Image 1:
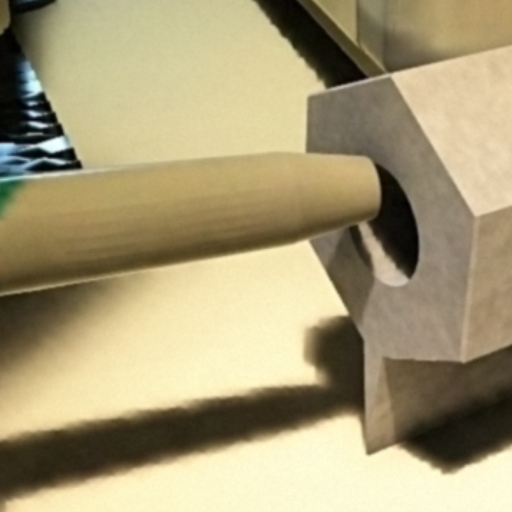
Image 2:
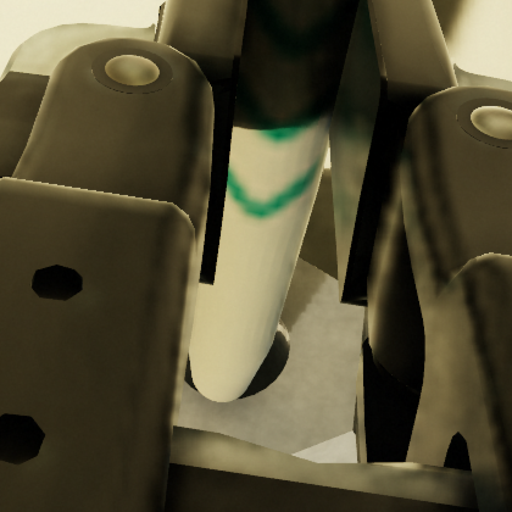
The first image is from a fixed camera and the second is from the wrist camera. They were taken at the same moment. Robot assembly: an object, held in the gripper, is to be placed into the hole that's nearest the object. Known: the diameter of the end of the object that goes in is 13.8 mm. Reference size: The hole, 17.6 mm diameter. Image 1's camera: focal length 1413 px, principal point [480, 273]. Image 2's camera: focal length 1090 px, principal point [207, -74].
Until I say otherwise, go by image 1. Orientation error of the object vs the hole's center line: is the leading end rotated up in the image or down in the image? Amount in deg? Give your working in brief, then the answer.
Leading end at [370, 187]
30 mm back along its center line: [147, 216]
If it were straight, that would be at [167, 244]
The difference has a component of 33.7 px up in the image
At about 8.1 px/mm, that's 33.7 / 8.1 = 4.2 mm
Its tail end leans asin(4.2 / 30) = 8° that way, so its leading end points down in the image
So: 8 degrees down
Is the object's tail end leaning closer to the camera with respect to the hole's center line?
no
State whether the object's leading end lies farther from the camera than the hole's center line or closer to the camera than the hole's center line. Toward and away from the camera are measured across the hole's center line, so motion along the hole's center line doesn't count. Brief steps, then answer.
Image 1: leading end at [370, 187], hole at [381, 224]
Image 2: leading end at [220, 375], hole at [231, 346]
Let g be the gap along the axis, d the offset away from image 1's camera, and s the offset downward in image 1
s ≈ -5.3 mm
In image 1 it looks -0.1 mm out along the axis: 0.86 g + 0.52 d + 0.01 s = -0.1
In image 2 it looks -2.3 mm across the axis (right is positive): 0.96 d - 0.28 s = -2.3
Solving: g = 2.3 mm, d = -3.9 mm
So: closer
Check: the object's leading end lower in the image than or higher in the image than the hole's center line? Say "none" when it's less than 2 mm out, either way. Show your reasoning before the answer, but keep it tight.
Leading end at [370, 187], hole at [381, 224]
Gap along the axis ≈ 2.3 mm
Pushed straight in, it lands at [384, 183]
Its miss has a component of 38.7 px up in the image
Scale that way ≈ 7.34 px/mm
Offset = 38.7 / 7.34 = 5.3 mm
So: higher
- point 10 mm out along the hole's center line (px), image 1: [319, 243]
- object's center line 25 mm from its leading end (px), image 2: [241, 271]
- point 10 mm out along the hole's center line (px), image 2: [224, 304]
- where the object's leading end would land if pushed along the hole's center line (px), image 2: [222, 385]
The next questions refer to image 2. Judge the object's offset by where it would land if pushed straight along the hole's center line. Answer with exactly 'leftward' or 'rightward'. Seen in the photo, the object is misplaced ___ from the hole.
leftward
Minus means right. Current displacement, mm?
2.4 mm
